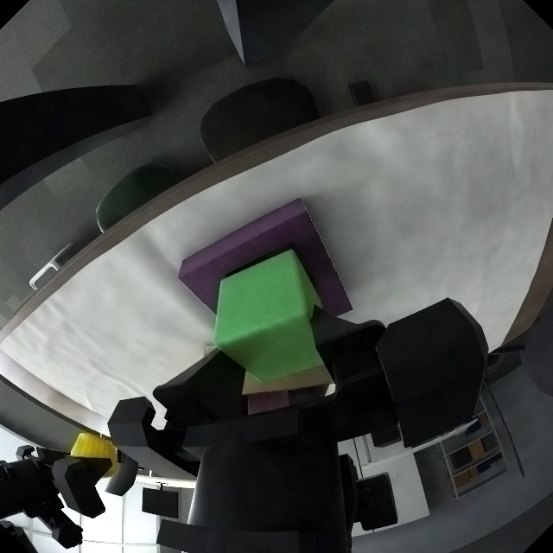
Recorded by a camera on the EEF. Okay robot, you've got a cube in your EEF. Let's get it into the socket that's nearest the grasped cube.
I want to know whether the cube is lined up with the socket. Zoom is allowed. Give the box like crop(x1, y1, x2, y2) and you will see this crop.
crop(180, 160, 400, 380)
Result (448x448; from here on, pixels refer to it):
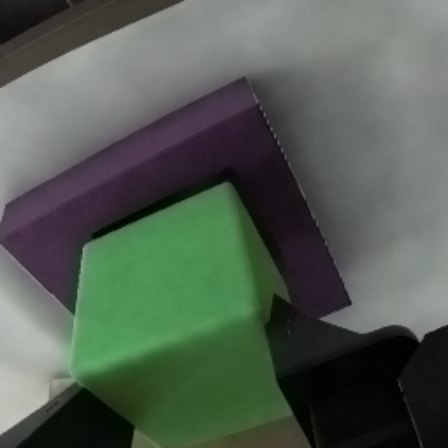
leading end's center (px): (189, 265)
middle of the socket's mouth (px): (195, 252)
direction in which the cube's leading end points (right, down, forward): [-0.08, -0.64, 0.76]
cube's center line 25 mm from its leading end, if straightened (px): (195, 313)
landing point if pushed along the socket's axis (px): (187, 248)
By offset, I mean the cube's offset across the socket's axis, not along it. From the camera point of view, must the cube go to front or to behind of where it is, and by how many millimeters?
To behind, 3 mm
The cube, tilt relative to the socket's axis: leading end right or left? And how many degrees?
1° right
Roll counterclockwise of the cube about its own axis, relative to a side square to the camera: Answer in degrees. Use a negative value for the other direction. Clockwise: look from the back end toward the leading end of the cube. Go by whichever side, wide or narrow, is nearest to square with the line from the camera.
22
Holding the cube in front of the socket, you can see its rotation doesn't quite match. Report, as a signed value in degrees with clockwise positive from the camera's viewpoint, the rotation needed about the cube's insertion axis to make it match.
-2 degrees
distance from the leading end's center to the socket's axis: 4 mm
